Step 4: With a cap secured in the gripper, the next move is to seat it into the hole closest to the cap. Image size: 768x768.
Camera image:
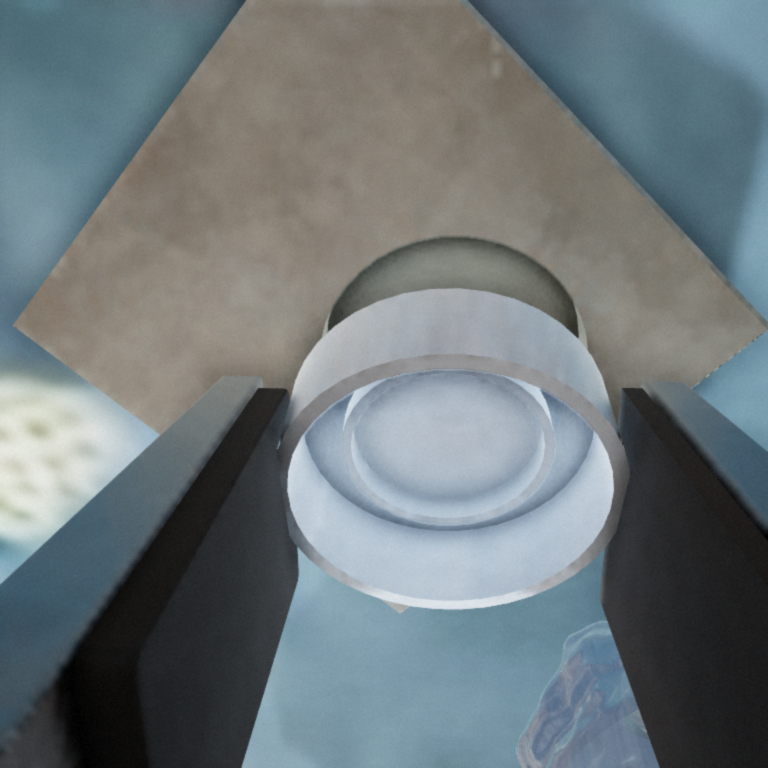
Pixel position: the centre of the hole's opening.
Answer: [451, 367]
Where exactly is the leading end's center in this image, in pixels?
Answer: [446, 420]
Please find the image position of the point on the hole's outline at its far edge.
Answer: [454, 478]
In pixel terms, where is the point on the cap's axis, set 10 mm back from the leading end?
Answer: [447, 485]
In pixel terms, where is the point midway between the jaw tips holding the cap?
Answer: [446, 489]
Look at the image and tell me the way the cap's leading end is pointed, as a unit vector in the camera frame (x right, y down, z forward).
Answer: [0.06, -0.60, 0.80]
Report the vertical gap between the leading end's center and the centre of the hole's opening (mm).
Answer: 18.8 mm
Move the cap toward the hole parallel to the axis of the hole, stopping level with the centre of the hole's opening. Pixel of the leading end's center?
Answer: [445, 351]
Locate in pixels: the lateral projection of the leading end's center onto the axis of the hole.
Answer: [454, 438]
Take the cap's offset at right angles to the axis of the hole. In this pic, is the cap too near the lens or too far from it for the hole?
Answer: Too near
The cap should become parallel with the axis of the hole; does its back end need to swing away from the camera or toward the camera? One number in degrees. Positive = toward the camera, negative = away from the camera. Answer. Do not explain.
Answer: +10
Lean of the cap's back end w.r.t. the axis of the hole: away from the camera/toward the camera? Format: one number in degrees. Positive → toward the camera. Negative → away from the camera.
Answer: -10
